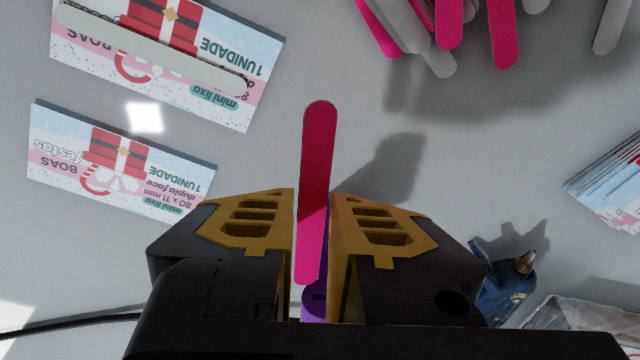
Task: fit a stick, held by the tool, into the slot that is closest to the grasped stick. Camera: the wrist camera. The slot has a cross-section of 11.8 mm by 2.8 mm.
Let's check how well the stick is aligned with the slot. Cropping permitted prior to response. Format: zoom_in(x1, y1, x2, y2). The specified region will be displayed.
zoom_in(260, 210, 370, 320)
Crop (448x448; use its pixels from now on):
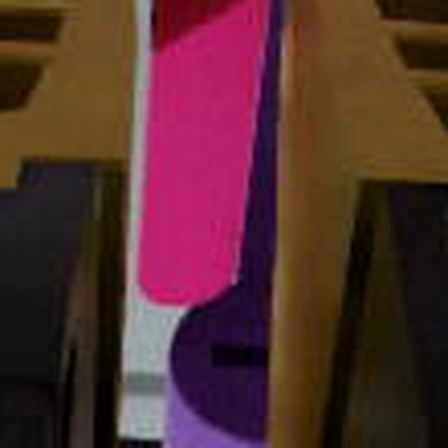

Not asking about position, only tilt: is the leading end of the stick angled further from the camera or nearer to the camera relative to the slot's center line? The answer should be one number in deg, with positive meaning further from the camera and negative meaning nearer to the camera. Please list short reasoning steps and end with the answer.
Leading end at x=183, y=303
30 mm back along its center line: x=203, y=83
If it were straight, that would be at x=199, y=90
The difference has a component of 7.4 px further from the camera
At about 8.1 px/mm, that's 7.4 / 8.1 = 0.9 mm
Its back end leans asin(0.9 / 30) = 2° that way, so its leading end points nearer to the camera
Final answer: -2

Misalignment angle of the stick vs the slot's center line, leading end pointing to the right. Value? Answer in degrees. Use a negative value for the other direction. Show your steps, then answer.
Leading end at x=183, y=303
30 mm back along its center line: x=203, y=83
If it were straight, that would be at x=199, y=90
The difference has a component of 3.1 px to the right
At about 11.29 px/mm, that's 3.1 / 11.29 = 0.3 mm
Its back end leans asin(0.3 / 30) = 1° that way, so its leading end points to the left
Final answer: -1

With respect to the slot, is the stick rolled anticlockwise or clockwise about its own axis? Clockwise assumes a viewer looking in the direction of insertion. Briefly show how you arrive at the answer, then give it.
Across its leading end, its midline runs from x=147, y=307 to x=218, y=299
Matched to the slot, that would run from x=147, y=300 to x=219, y=305
So it's rolled about 12° anticlockwise
Final answer: Anticlockwise

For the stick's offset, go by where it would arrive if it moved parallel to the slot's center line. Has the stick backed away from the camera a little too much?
No

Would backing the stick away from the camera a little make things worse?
No
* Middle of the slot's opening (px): x=267, y=357
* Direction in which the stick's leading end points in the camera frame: [-0.08, 0.80, 0.59]
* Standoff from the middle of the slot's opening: 12.6 mm
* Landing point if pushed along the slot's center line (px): x=177, y=378
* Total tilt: 2°
